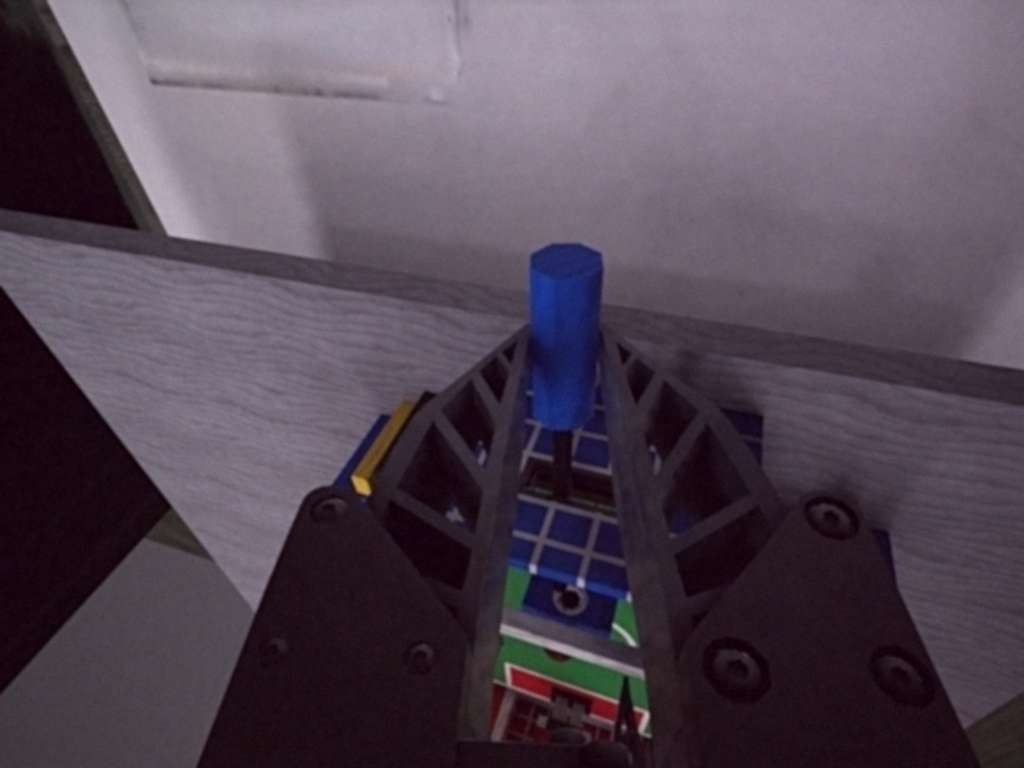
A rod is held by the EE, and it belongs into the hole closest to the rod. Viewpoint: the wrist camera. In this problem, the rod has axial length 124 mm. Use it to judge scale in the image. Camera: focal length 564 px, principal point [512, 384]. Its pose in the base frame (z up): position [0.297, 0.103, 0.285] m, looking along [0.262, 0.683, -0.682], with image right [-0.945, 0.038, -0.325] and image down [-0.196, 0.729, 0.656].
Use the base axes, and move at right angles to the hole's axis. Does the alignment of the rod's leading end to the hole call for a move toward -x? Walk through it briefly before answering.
Move to the right ≈ 3.8 mm, along [-0.98, 0.00, -0.20]
Move away from the viewer ≈ 2.0 mm, along [0.20, 0.01, -0.98]
x: 3.8 × -0.98 + 2.0 × 0.2 = -3.3 mm
Answer: Yes

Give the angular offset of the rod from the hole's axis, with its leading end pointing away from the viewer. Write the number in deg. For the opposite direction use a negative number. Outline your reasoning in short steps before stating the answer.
Leading end at [559, 589]
50 mm back along its center line: [561, 497]
If it were straight, that would be at [563, 501]
The difference has a component of 3.5 px away from the viewer
At about 2.98 px/mm, that's 3.5 / 2.98 = 1.2 mm
Its tail end leans asin(1.2 / 50) = 1° that way, so its leading end points toward the viewer
Answer: -1

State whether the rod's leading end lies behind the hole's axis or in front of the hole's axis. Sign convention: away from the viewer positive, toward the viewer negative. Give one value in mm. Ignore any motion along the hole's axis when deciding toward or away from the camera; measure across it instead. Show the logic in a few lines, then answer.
Leading end at [559, 589], hole at [570, 598]
Gap along the axis ≈ 9.3 mm
Pushed straight in, it lands at [559, 602]
Its miss has a component of 5.4 px toward the viewer
Scale that way ≈ 2.74 px/mm
Offset = 5.4 / 2.74 = 2.0 mm
Answer: -2.0

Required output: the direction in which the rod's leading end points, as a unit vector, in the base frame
[-0.02, 1.00, 0.03]

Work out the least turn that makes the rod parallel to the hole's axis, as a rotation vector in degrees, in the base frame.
[-1, 0, -1]

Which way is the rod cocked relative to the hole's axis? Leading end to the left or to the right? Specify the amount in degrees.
1° right

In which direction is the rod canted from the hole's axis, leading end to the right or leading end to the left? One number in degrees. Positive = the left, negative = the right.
-1
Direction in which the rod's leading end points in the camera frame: [0.05, 0.75, 0.66]
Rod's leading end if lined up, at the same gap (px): [571, 585]
